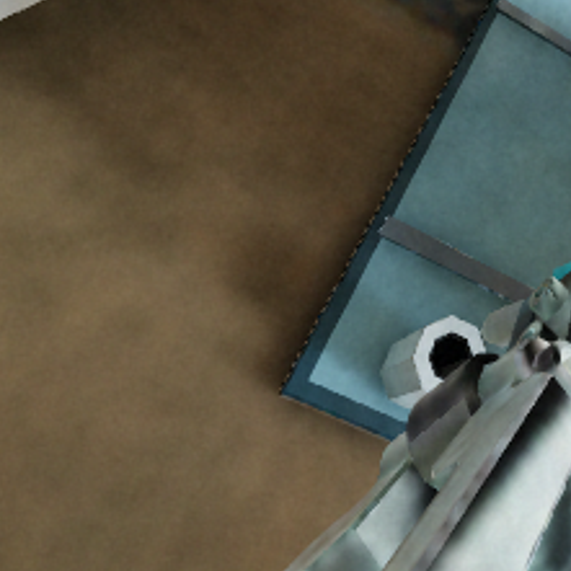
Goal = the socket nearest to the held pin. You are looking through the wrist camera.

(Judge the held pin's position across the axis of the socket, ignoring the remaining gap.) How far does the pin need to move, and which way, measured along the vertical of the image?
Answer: 2 mm toward the bottom

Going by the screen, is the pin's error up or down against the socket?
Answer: The error is up on the screen.

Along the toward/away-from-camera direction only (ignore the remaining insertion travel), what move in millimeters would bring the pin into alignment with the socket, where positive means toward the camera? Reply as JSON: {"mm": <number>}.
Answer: {"mm": 3}

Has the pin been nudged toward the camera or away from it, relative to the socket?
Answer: Away from it

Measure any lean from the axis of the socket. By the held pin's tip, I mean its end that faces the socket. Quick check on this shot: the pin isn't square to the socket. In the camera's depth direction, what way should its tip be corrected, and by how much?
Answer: Away from the camera, 6.7°

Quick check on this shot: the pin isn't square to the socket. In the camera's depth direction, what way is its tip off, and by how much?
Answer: Toward the camera, 6.7°

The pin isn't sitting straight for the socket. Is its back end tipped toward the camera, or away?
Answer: Away
